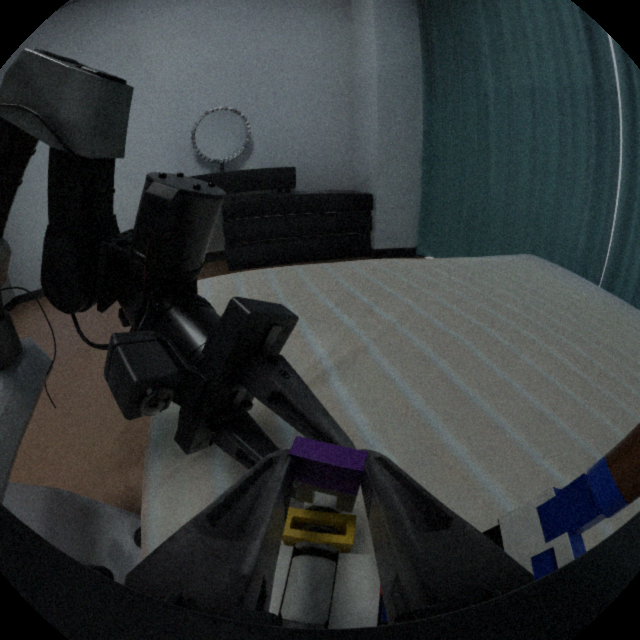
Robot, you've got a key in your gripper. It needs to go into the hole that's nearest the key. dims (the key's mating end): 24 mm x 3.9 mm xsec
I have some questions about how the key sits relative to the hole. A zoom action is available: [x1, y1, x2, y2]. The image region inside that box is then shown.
[240, 430, 380, 570]
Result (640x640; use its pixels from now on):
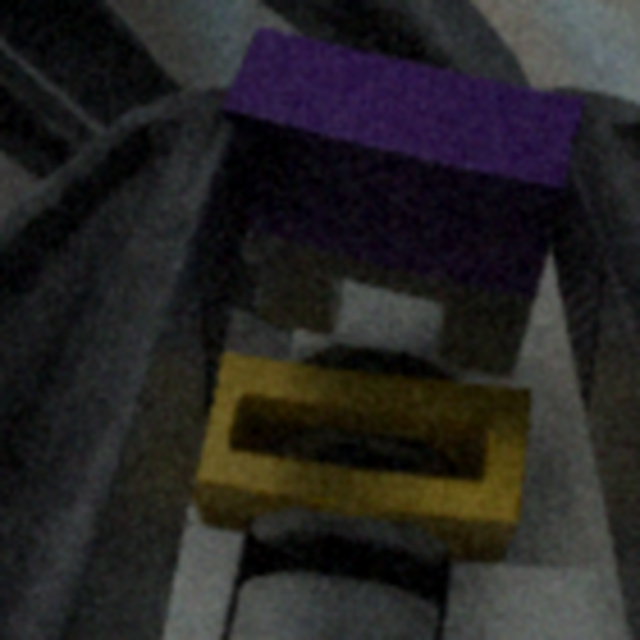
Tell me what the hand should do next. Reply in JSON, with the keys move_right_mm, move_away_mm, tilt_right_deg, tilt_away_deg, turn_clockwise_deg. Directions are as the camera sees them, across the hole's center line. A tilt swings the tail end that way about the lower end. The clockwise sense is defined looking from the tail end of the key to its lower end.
{"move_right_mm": -2.5, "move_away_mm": -6.9, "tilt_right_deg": -1, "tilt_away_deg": 0, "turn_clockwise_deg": -8}
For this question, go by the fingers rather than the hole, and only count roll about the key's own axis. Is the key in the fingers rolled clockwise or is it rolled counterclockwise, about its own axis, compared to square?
Clockwise
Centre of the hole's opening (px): [360, 440]
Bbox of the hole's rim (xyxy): [227, 393, 491, 482]
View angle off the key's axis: 23°
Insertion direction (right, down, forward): [0.00, 0.88, 0.48]
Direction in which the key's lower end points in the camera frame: [-0.01, 0.88, 0.48]
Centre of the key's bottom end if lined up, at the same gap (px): [359, 408]
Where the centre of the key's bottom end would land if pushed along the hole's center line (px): [386, 379]
